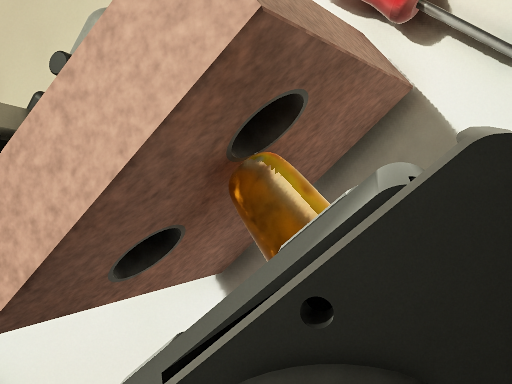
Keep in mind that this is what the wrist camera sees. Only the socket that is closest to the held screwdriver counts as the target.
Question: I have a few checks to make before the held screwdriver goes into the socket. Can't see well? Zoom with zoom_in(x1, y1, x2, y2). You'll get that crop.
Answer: zoom_in(130, 80, 330, 280)
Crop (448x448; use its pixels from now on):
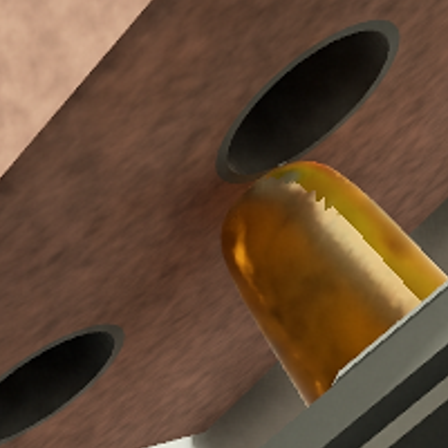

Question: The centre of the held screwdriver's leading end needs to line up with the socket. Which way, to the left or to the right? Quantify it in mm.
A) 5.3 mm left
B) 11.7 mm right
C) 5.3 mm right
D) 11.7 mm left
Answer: B

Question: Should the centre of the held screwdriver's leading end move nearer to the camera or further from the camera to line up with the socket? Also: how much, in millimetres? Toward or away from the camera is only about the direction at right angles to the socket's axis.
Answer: 6.1 mm nearer

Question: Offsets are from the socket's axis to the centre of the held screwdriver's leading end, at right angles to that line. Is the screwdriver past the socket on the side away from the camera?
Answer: Yes

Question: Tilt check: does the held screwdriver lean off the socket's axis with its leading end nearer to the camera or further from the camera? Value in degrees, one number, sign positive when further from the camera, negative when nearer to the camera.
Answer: -9
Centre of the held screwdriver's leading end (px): (256, 186)
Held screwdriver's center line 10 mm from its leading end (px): (304, 245)
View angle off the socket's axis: 69 degrees
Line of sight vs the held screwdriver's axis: 79 degrees
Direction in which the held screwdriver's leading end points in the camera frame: [-0.62, -0.77, 0.14]
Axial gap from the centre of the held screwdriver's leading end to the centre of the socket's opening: 1.7 mm
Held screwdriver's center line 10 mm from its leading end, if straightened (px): (302, 243)
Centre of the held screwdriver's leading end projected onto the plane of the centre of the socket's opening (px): (248, 176)
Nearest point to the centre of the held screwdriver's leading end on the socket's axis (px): (317, 114)
